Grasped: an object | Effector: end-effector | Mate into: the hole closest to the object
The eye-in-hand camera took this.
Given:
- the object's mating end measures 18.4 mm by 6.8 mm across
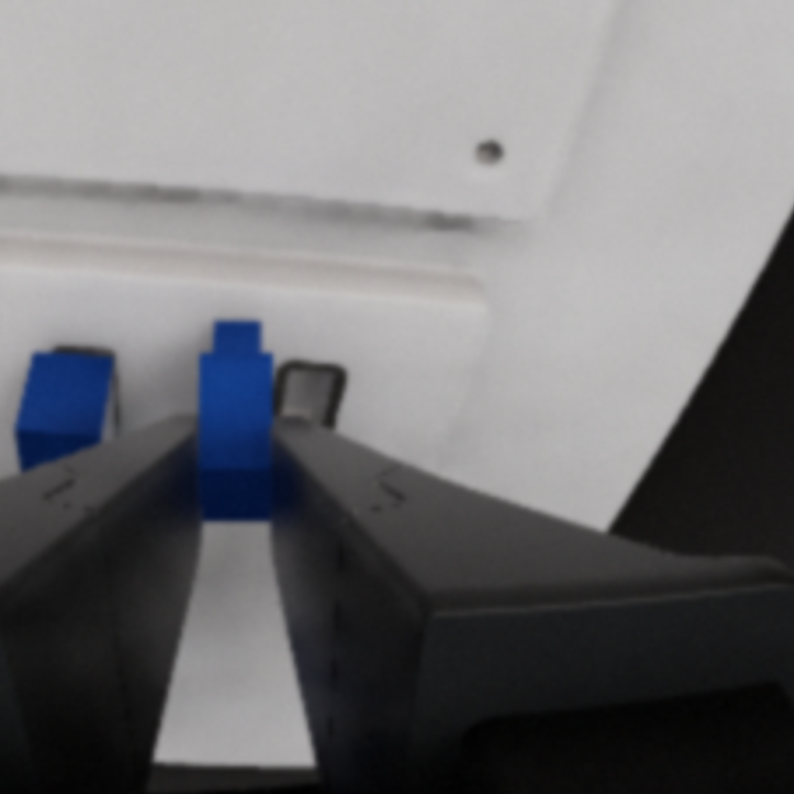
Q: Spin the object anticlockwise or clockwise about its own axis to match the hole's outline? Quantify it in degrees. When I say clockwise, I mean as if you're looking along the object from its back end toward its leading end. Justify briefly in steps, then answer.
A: Across its leading end, its midline runs from x=216, y=370 to x=260, y=370
Matched to the hole, that would run from x=216, y=368 to x=260, y=372
So it's rolled about 6° anticlockwise
=> 6° clockwise
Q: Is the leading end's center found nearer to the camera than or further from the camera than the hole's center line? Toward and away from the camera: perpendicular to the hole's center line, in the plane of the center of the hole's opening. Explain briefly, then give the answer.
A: Leading end at x=238, y=370, hole at x=304, y=413
Gap along the axis ≈ 2.6 mm
Pushed straight in, it lands at x=238, y=359
Its miss has a component of 56.4 px nearer to the camera
Scale that way ≈ 4.46 px/mm
Offset = 56.4 / 4.46 = 12.6 mm
=> Nearer
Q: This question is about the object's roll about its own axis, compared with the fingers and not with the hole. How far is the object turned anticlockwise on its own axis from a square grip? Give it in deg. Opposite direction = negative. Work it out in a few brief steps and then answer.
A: Across its leading end, its midline runs from x=216, y=370 to x=260, y=370
Square in the fingers, that would run from x=216, y=370 to x=260, y=370
So it's rolled about 0°
=> 0
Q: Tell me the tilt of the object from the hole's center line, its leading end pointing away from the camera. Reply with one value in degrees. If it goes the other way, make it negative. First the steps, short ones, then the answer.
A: Leading end at x=238, y=370
20 mm back along its center line: x=236, y=461
If it were straight, that would be at x=237, y=474
The difference has a component of 11.4 px nearer to the camera
At about 4.75 px/mm, that's 11.4 / 4.75 = 2.4 mm
Its back end leans asin(2.4 / 20) = 7° that way, so its leading end points further from the camera
=> 7
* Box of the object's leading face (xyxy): [214, 320, 261, 417]
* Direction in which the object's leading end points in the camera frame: [-0.05, -0.59, 0.81]
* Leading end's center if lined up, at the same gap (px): x=304, y=425
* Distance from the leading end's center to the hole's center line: 16.2 mm
